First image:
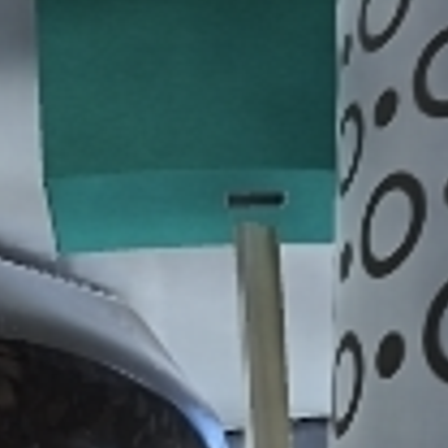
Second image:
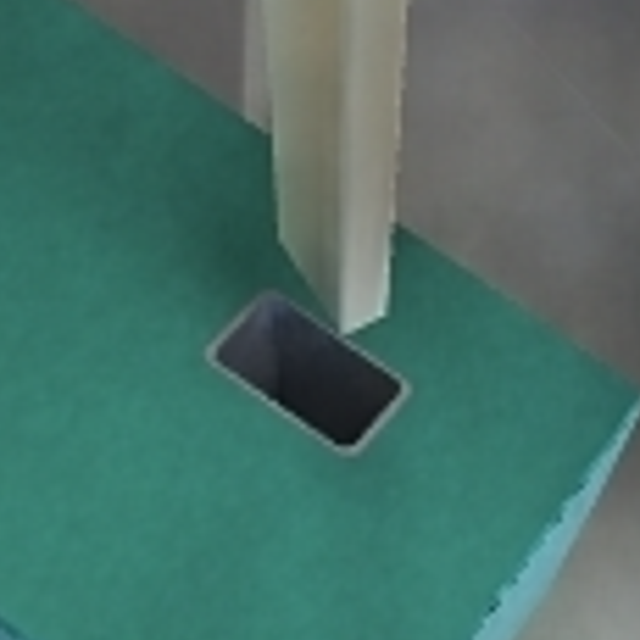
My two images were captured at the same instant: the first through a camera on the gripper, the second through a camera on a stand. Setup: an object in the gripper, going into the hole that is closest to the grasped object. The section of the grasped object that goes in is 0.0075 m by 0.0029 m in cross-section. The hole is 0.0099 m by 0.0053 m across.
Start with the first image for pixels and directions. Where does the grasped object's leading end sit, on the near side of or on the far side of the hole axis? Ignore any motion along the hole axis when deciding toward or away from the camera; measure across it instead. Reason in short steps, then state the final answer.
The first image: leading end at (256, 227), hole at (255, 200)
The second image: leading end at (332, 273), hole at (308, 371)
Let g be the gap along the axis, d the offset away from the first image's camera, and s the offset to the right in the first image
s ≈ -0.4 mm
In the first image it looks 4.8 mm out along the axis: 0.9 g + 0.44 d = 4.8
In the second image it looks 5.4 mm out along the axis: 0.41 g - 0.78 d - 0.48 s = 5.4
Solving: g = 6.8 mm, d = -3.1 mm
Answer: near side

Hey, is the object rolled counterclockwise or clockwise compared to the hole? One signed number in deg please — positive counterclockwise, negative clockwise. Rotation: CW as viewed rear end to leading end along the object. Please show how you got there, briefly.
Across its leading end, its midline runs from (236, 224) to (275, 231)
Matched to the hole, that would run from (234, 227) to (277, 227)
So it's rolled about 22° clockwise
Answer: -22
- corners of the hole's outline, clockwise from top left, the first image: (228, 193), (286, 193), (282, 206), (225, 207)
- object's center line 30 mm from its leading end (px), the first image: (266, 391)
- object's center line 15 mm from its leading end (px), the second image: (333, 111)
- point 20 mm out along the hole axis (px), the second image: (307, 193)
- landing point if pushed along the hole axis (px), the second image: (331, 327)
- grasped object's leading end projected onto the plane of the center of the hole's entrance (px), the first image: (252, 192)
